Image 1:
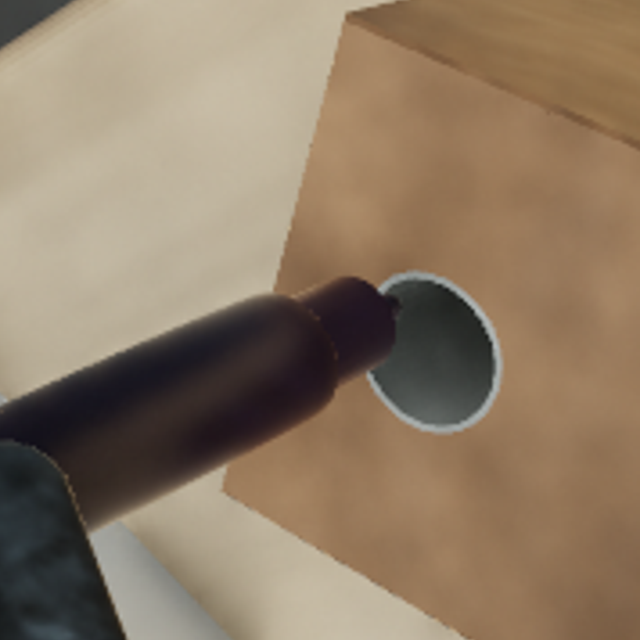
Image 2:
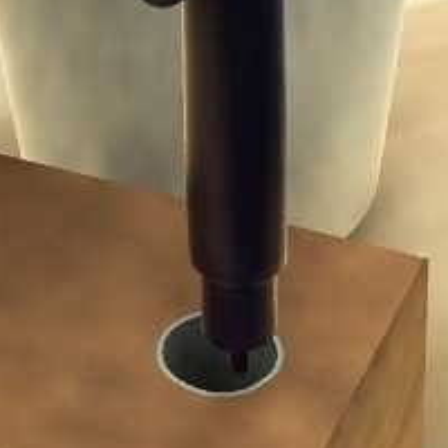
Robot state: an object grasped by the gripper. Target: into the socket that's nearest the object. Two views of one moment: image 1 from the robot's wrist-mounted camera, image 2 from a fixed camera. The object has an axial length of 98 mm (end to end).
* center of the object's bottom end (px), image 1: (394, 304)
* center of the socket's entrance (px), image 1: (427, 353)
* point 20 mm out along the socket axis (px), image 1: (312, 411)
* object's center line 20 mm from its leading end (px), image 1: (278, 361)
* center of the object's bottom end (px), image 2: (240, 371)
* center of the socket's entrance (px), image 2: (219, 352)
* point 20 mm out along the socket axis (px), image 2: (217, 232)
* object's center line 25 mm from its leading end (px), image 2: (236, 217)
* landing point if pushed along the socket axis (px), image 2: (240, 379)
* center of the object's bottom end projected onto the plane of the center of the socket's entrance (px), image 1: (402, 300)
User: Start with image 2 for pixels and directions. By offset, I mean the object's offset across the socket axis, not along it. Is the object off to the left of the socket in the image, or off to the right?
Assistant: It's off to the right.
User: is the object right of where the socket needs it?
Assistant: yes
